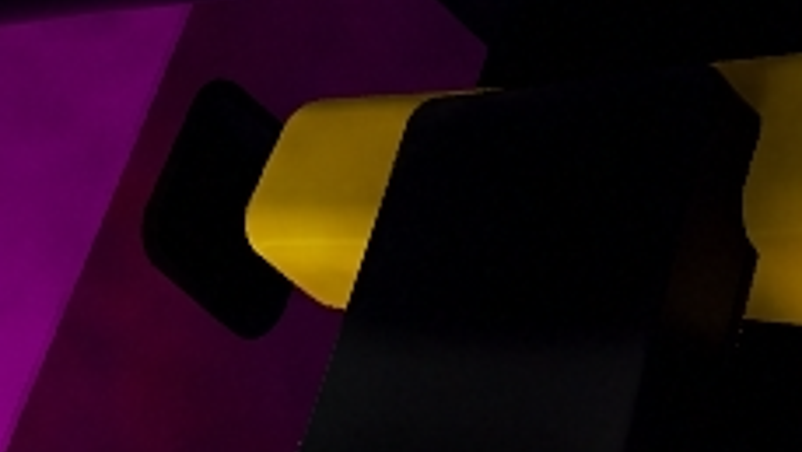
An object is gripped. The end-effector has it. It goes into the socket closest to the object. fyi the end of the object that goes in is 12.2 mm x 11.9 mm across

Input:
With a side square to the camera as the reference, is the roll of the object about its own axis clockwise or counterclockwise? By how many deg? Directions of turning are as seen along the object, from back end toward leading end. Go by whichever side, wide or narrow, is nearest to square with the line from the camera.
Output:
clockwise, 33 degrees
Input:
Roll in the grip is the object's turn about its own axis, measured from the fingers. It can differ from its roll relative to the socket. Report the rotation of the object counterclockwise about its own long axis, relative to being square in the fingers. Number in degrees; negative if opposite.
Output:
-2
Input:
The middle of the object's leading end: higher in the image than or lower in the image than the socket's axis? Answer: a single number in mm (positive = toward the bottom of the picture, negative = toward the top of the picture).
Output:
0.1
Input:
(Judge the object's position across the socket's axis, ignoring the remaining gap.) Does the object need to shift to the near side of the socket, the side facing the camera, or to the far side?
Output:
far
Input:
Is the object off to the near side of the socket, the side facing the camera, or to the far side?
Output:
near
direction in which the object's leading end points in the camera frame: [-0.70, 0.06, 0.71]
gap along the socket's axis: 9.8 mm
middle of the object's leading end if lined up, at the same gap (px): (338, 206)
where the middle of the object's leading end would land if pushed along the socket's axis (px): (194, 211)
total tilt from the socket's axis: 0 degrees
